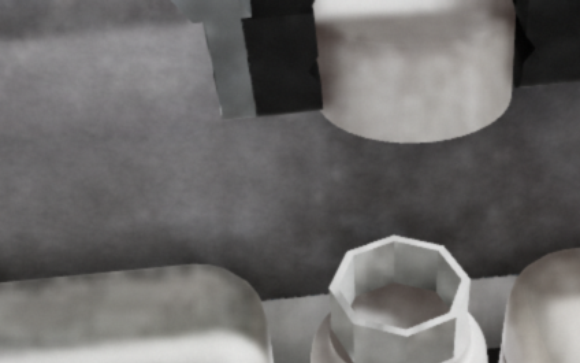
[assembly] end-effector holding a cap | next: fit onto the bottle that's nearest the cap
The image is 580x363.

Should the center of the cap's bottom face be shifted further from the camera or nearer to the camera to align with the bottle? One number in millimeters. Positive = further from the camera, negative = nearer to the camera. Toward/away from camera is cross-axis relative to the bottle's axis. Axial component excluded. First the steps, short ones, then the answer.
Bottom at (413, 95), bottle at (400, 283)
Gap along the axis ≈ 33.0 mm
Pushed straight on, it lands at (410, 252)
Its miss has a component of 30.7 px further from the camera
Scale that way ≈ 4.02 px/mm
Offset = 30.7 / 4.02 = 7.6 mm
Final answer: -7.6
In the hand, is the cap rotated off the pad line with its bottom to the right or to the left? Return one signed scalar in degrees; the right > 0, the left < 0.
-1
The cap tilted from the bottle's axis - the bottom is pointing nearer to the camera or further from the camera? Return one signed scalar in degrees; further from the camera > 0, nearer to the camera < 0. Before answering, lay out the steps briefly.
Bottom at (413, 95)
10 mm back along its center line: (412, 32)
If it were straight, that would be at (415, 36)
The difference has a component of 4.9 px further from the camera
At about 3.74 px/mm, that's 4.9 / 3.74 = 1.3 mm
Its tail end leans asin(1.3 / 10) = 7° that way, so its bottom points nearer to the camera
Final answer: -7
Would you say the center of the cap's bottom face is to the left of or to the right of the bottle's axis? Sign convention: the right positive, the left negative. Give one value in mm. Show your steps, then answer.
Bottom at (413, 95), bottle at (400, 283)
Gap along the axis ≈ 33.0 mm
Pushed straight on, it lands at (410, 252)
Its miss has a component of 9.7 px to the right
Scale that way ≈ 5.72 px/mm
Offset = 9.7 / 5.72 = 1.7 mm
Final answer: 1.7
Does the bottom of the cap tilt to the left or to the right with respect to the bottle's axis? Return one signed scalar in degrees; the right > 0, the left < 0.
2
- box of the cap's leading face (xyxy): [316, 53, 511, 144]
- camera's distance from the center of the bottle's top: 16.7 cm
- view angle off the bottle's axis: 45 degrees
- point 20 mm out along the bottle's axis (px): (401, 193)
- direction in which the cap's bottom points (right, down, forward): [0.02, 0.76, 0.65]
